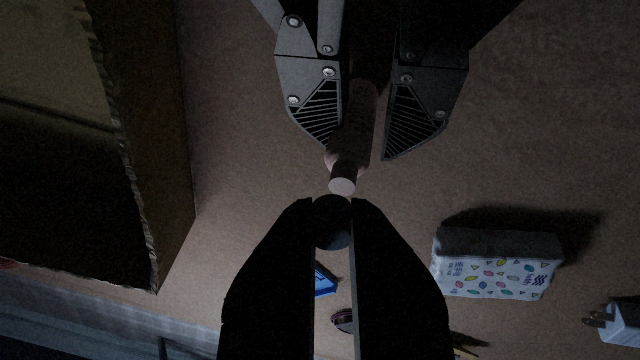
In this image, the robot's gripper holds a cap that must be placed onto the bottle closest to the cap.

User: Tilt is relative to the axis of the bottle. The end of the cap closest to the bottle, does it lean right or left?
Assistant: It leans left.
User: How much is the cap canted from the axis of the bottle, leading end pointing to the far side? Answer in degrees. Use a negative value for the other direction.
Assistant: 1
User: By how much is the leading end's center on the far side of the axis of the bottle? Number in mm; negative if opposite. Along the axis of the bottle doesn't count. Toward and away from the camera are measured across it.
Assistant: -7.7
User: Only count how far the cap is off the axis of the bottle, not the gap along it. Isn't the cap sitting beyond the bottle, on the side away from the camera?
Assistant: No
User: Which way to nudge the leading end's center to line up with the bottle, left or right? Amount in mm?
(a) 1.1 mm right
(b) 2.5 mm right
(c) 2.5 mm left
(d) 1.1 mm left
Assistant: b
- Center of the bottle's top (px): (341, 187)
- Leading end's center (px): (331, 206)
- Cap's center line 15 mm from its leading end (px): (331, 239)
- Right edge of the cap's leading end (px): (351, 208)
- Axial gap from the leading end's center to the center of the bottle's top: 18.2 mm
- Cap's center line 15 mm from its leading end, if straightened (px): (324, 239)
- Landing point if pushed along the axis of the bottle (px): (338, 173)
